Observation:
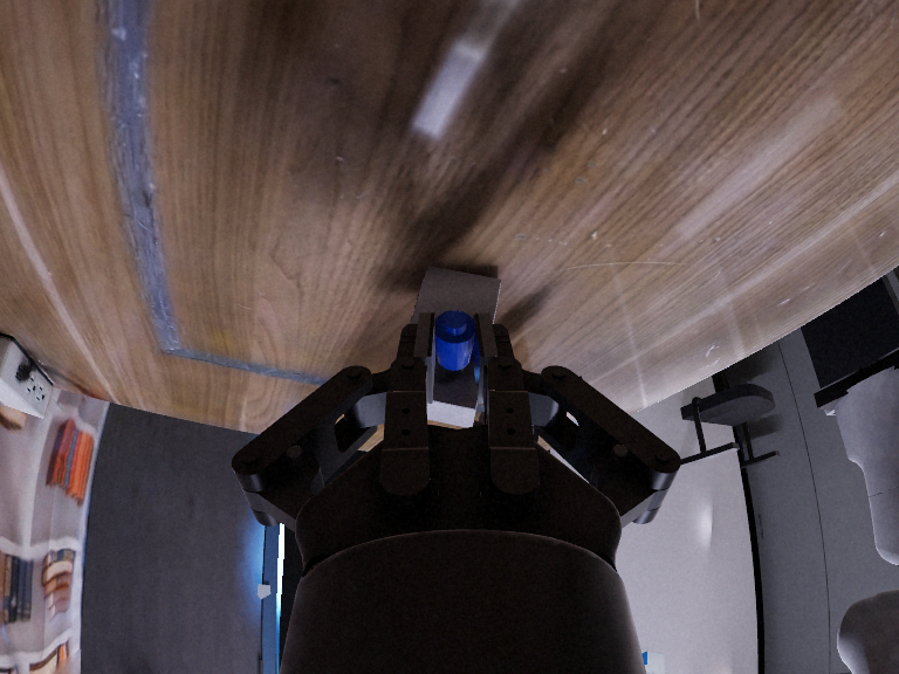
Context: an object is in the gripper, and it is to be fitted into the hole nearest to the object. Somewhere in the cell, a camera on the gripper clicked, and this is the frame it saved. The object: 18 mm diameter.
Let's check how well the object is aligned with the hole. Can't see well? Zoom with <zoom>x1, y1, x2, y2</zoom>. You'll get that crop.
<zoom>380, 290, 500, 410</zoom>
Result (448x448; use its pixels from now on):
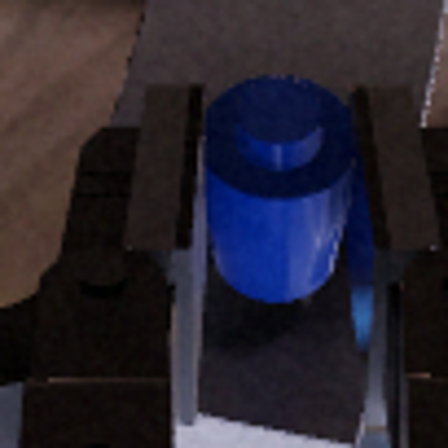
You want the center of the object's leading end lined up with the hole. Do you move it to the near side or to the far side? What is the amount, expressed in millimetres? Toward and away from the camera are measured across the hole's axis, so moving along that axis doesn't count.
Near side, 2 mm
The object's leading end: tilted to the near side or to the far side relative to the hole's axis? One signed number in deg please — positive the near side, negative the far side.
+7
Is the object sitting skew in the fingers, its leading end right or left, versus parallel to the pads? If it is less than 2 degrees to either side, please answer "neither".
neither
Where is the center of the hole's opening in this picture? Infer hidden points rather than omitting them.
(234, 275)
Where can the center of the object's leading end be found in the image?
(275, 251)
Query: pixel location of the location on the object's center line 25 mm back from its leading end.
(278, 127)
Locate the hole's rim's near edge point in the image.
(232, 350)
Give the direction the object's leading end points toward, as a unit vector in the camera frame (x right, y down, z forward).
[-0.01, 0.59, 0.81]
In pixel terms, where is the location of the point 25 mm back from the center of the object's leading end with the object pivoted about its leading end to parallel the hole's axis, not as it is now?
(279, 151)
